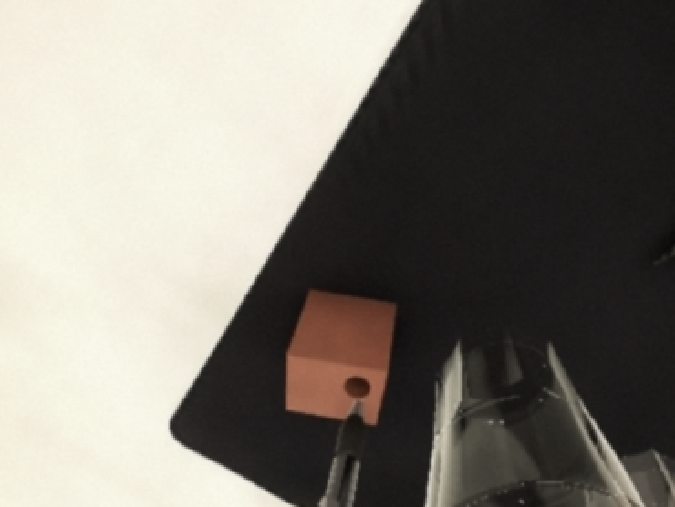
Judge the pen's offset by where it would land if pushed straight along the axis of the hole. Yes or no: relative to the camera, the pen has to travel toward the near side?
Yes
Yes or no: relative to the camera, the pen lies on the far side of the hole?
Yes
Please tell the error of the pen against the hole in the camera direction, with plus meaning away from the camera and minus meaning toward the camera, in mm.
+3.7 mm
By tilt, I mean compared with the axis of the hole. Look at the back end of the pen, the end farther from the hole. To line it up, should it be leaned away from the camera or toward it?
Away
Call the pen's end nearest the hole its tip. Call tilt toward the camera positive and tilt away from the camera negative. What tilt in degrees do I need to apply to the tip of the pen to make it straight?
+5°
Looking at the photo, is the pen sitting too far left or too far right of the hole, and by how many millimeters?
Too far right, 1.9 mm
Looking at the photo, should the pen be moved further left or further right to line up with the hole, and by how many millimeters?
Further left, 1.9 mm
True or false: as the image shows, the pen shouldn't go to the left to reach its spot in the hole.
False
